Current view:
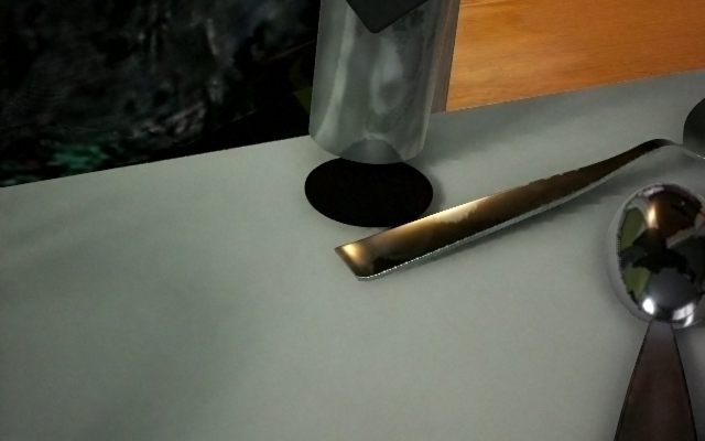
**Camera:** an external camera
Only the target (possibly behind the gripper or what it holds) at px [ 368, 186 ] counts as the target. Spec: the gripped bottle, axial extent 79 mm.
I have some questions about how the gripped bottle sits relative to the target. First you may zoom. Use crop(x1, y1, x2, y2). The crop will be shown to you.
crop(190, 0, 520, 330)
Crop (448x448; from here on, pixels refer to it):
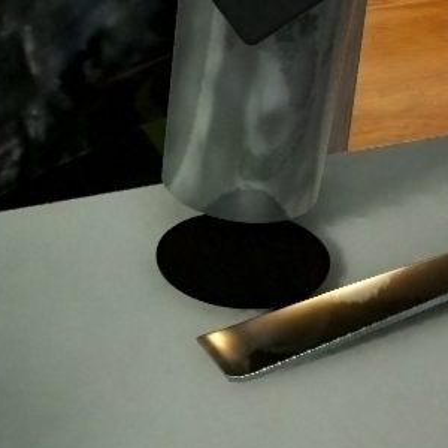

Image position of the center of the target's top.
(243,253)

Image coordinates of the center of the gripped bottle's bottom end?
(240,183)

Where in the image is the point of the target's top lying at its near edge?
(240,303)

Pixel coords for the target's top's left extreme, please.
(155,247)

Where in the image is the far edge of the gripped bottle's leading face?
(242,149)

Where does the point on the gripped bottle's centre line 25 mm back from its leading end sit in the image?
(256,66)

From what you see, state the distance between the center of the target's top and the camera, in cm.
18.6 cm

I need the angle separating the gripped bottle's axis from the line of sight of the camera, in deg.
63 deg

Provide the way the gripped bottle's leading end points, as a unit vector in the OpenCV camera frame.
[-0.12, 0.82, 0.55]

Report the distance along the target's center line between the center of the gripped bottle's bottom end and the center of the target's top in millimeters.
3.2 mm

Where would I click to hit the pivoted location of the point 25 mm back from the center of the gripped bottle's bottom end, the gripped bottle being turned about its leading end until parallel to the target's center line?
(247,65)

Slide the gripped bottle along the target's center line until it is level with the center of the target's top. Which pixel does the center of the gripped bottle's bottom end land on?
(239,197)

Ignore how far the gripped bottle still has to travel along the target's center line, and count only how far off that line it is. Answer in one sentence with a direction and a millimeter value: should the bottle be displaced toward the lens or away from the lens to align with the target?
It should be displaced 22.0 mm toward the lens.

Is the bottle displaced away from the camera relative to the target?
Yes

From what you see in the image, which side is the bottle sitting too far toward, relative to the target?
The left

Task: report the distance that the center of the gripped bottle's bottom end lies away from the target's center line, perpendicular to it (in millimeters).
22.0 mm
